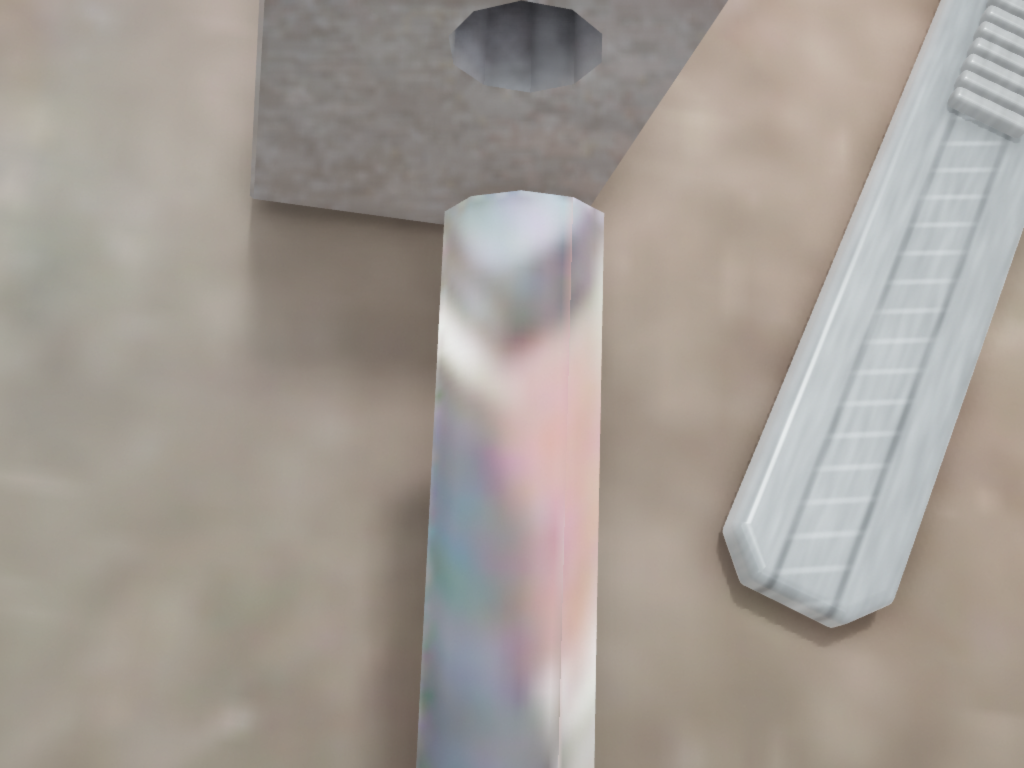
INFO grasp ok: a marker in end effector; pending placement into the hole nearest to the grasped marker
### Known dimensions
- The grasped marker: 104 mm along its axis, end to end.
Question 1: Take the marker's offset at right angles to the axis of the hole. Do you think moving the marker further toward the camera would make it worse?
Yes
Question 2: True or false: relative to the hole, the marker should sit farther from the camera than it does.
True
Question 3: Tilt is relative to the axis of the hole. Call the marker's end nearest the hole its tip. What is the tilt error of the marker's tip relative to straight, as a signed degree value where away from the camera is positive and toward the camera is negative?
-5°
